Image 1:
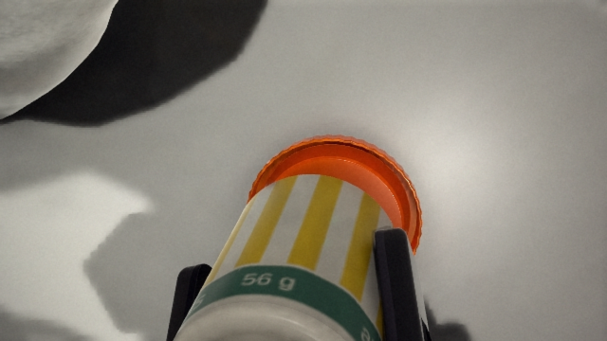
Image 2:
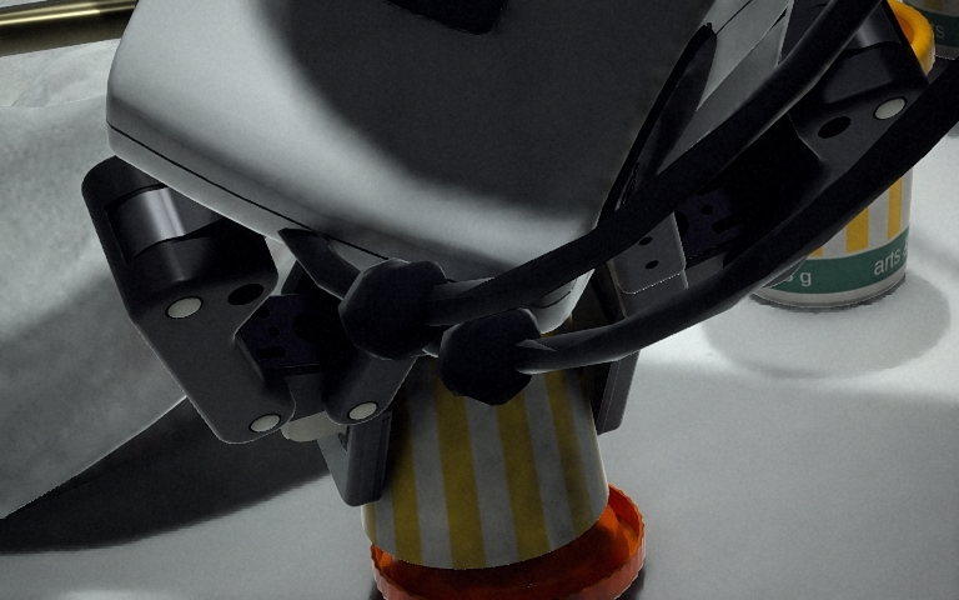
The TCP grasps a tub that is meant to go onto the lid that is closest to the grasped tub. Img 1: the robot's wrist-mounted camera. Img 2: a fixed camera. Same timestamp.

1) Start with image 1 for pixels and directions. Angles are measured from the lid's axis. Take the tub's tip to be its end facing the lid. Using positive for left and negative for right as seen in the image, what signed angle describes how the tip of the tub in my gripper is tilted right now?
-2°
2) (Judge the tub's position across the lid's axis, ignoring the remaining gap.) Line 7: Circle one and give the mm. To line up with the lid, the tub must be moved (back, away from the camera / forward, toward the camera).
Forward, toward the camera, 5.2 mm
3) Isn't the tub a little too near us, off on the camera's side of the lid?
No
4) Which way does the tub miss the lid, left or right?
left
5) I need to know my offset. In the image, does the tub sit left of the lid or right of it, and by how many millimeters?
Left of it, 2.7 mm
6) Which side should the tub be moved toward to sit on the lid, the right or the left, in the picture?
right
